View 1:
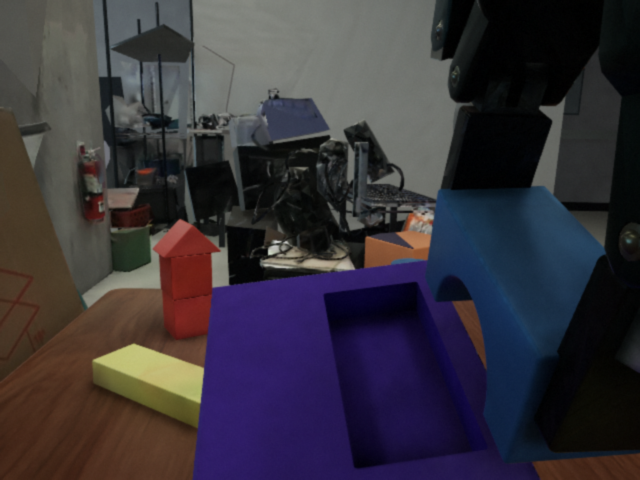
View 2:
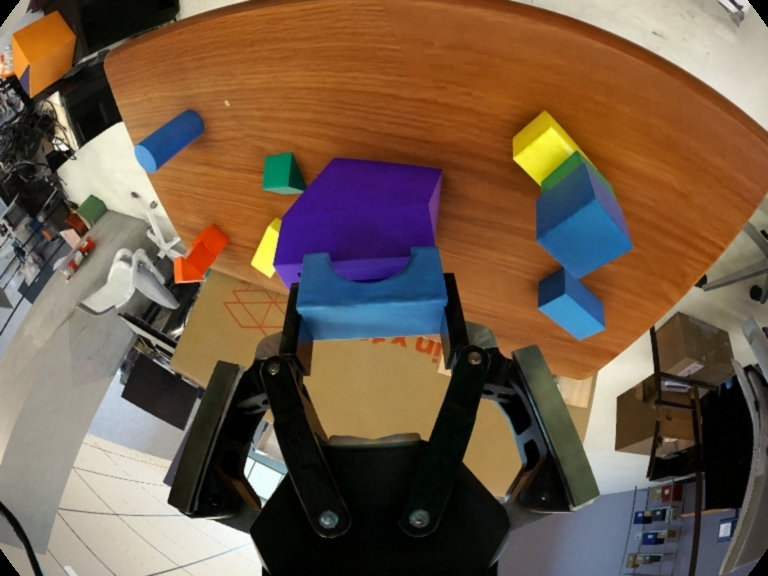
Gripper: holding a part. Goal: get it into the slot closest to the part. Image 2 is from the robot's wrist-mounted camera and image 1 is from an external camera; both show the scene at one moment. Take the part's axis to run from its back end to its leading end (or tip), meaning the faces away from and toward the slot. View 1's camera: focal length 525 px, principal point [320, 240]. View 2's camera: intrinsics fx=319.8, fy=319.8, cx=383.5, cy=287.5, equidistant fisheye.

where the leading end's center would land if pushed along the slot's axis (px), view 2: [372, 253]
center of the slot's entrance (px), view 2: [356, 283]
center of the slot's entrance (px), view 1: [391, 357]
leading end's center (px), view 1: [513, 349]
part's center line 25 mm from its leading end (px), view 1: [538, 266]

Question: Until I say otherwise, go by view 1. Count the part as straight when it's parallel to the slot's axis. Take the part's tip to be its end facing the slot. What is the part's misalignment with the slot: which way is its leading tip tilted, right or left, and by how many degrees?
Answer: Left, 5.0 degrees

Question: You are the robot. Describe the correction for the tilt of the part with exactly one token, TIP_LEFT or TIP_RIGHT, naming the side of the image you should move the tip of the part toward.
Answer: TIP_RIGHT
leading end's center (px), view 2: [372, 269]
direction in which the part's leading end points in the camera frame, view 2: [-0.03, -0.81, 0.58]
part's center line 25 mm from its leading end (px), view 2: [373, 314]

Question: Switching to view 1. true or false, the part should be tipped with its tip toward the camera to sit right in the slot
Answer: false

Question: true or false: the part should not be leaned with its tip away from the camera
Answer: false
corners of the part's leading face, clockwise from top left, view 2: [303, 253], [438, 244], [434, 283], [317, 290]

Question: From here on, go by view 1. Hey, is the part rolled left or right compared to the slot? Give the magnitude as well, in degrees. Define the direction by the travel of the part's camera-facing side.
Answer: left, 0.9 degrees

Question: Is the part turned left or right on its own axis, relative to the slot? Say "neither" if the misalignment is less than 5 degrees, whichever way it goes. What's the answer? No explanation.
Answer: neither

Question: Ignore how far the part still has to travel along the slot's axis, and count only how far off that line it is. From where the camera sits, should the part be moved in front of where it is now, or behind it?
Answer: behind

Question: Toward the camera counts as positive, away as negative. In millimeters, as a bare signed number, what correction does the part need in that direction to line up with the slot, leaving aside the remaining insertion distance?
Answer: -1.2
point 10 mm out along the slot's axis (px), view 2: [356, 299]
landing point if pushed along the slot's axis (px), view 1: [509, 376]

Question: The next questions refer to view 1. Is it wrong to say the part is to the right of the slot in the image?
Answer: No

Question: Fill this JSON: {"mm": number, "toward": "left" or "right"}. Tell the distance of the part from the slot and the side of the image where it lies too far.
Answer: {"mm": 30.1, "toward": "right"}
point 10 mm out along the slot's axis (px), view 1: [391, 330]
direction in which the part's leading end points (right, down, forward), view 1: [-0.01, 0.84, 0.55]
